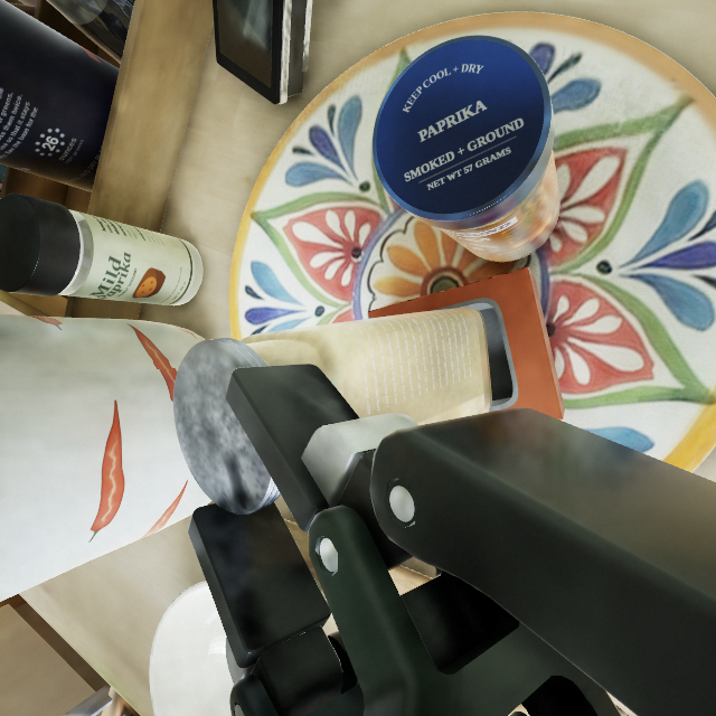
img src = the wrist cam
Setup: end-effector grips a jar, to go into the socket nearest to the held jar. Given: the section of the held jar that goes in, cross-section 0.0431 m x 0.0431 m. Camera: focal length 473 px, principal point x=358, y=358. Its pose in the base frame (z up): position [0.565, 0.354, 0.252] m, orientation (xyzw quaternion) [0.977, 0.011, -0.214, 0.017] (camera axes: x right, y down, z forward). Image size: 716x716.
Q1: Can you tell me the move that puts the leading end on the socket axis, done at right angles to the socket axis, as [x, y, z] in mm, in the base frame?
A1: [0.4, 0.1, 0.0]
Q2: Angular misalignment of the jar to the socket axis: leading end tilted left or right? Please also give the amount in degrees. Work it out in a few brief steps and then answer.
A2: Leading end at x=441, y=363
50 mm back along its center line: x=362, y=386
If it were straight, that would be at x=399, y=369
The difference has a component of 40.3 px left
At about 2.91 px/mm, that's 40.3 / 2.91 = 13.8 mm
Its back end leans asin(13.8 / 50) = 16° that way, so its leading end points right
Answer: right, 16°
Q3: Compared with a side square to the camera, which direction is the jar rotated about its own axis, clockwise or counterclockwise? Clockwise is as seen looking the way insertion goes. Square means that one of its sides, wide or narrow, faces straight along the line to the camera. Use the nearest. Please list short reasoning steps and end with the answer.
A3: Across its leading end, its midline runs from x=436, y=310 to x=446, y=414
Square to the camera, that would run from x=426, y=313 to x=456, y=413
So it's rolled about 13° clockwise
Answer: clockwise
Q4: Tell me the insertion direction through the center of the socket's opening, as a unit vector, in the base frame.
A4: [0.00, 0.00, -1.00]
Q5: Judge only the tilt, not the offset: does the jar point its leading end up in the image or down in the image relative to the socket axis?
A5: up
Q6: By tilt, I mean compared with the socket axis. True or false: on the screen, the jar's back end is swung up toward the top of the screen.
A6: False
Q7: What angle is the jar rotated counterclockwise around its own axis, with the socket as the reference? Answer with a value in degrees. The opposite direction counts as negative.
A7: -9
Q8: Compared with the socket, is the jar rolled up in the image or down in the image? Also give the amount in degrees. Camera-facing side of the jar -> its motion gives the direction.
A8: down, 9°
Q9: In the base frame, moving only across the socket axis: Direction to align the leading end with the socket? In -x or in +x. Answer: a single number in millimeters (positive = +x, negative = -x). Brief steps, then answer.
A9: Move right ≈ 0.4 mm, along [1.00, 0.02, 0.00]
Move down in the image ≈ -0.1 mm, along [0.02, -1.00, 0.00]
x: 0.4 × 1.0 + -0.1 × 0.02 = 0.4 mm
Answer: +0.4
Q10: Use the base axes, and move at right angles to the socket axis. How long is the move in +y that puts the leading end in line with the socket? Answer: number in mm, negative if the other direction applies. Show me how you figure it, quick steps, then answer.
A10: Move right ≈ 0.4 mm, along [1.00, 0.02, 0.00]
Move down in the image ≈ -0.1 mm, along [0.02, -1.00, 0.00]
y: 0.4 × 0.02 + -0.1 × -1.0 = 0.1 mm
Answer: +0.1
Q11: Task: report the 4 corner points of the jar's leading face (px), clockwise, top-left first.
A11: x=393, y=315, x=485, y=305, x=495, y=417, x=404, y=412
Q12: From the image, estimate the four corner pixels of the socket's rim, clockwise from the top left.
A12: x=396, y=323, x=493, y=298, x=517, y=402, x=416, y=419
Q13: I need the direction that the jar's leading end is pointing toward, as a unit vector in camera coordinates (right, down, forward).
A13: [0.65, -0.14, 0.75]
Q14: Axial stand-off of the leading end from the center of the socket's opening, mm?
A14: Can't tell exactly when looking along the axis: roughly 14 to 36 mm. A side view would help.
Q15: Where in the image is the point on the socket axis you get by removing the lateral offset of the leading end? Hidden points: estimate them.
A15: x=442, y=362
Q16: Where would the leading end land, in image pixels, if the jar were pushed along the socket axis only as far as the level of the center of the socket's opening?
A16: x=452, y=361
